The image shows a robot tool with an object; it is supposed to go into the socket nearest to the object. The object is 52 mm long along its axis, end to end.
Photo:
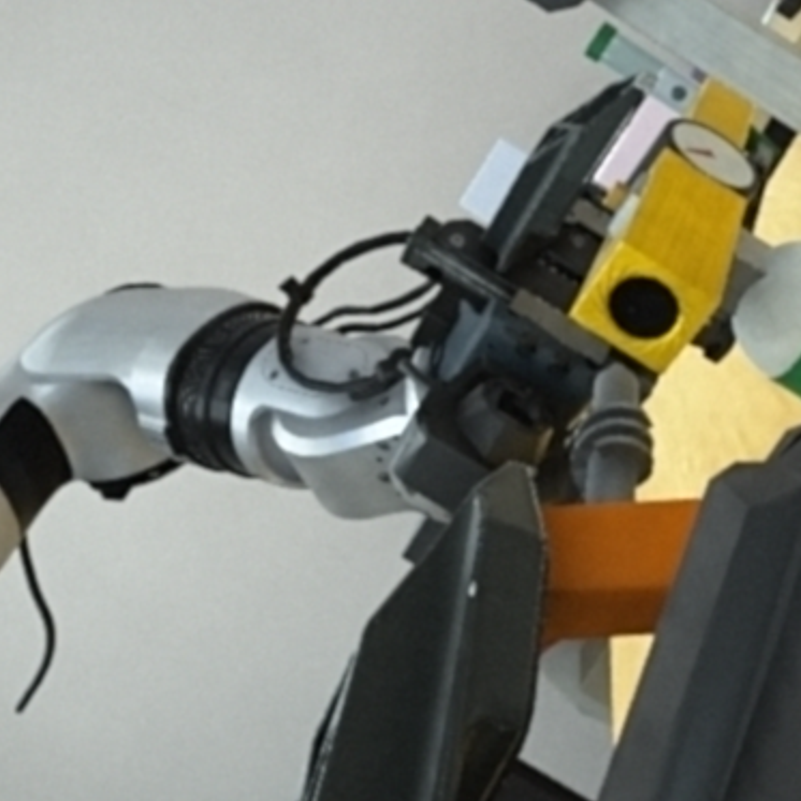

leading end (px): [617, 370]
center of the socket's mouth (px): [642, 309]
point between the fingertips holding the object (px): [615, 513]
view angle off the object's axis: 34.7 degrees
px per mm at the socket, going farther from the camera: 4.8
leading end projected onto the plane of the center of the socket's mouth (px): [636, 319]
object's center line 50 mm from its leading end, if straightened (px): [534, 598]
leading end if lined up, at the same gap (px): [624, 359]

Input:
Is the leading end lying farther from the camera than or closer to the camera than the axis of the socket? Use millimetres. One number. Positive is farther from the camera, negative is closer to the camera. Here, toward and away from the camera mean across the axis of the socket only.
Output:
+2.5

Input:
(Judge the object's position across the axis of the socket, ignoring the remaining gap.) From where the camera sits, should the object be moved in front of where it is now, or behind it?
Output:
in front

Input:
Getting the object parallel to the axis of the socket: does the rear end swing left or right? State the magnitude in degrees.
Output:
left, 9.9 degrees

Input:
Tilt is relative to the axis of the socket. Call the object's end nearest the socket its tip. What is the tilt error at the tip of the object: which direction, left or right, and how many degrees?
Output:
Left, 9.9°

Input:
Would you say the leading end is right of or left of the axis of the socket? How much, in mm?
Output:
left, 0.5 mm
